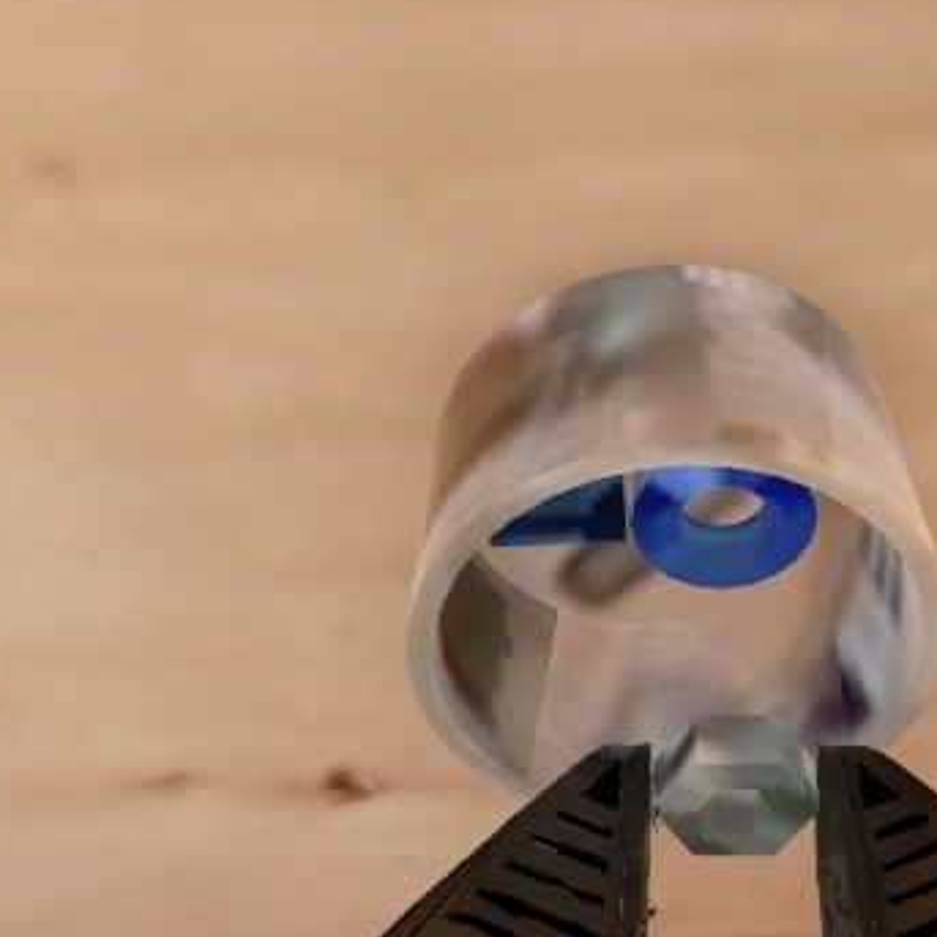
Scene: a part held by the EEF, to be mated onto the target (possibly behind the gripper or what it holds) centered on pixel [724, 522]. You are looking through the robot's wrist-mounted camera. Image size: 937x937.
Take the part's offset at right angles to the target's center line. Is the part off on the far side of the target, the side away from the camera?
Yes

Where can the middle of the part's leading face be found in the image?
x=734, y=762

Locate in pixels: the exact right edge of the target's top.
x=817, y=516

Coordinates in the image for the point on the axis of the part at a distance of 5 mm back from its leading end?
x=736, y=811

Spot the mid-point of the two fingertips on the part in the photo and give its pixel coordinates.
x=733, y=773

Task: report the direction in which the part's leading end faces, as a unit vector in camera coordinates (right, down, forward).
[0.00, -0.66, 0.75]

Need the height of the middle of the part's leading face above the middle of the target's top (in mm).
19.1 mm

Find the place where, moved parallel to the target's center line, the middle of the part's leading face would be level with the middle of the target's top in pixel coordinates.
x=724, y=597

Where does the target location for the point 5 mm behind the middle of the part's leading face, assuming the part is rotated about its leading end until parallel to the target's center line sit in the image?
x=737, y=811

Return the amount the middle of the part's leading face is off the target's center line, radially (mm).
9.0 mm
